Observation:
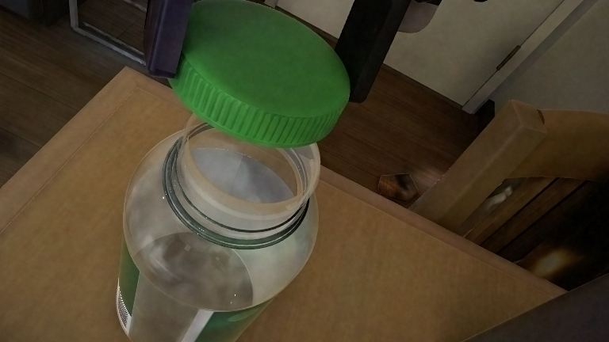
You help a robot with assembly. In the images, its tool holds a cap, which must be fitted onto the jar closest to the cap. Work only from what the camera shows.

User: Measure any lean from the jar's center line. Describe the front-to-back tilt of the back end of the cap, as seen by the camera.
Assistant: Leaning away from the camera
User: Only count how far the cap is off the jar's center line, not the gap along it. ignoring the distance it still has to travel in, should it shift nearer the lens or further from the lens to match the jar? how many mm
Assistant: nearer the lens, 13.7 mm
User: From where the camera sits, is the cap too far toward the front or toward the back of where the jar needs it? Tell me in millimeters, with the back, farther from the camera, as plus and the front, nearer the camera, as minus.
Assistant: +13.7 mm
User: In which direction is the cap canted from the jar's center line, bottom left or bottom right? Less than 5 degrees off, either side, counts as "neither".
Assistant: neither
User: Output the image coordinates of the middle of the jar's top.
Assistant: [256, 145]
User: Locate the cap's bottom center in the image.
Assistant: [256, 80]
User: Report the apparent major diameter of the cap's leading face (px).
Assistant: 184
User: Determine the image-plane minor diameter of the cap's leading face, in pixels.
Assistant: 106
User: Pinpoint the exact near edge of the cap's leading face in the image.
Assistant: [231, 135]
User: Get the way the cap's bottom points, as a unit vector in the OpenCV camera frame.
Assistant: [-0.39, 0.62, 0.68]
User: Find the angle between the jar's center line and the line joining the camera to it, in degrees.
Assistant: 41
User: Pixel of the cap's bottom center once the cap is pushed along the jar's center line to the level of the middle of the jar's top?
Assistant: [245, 109]
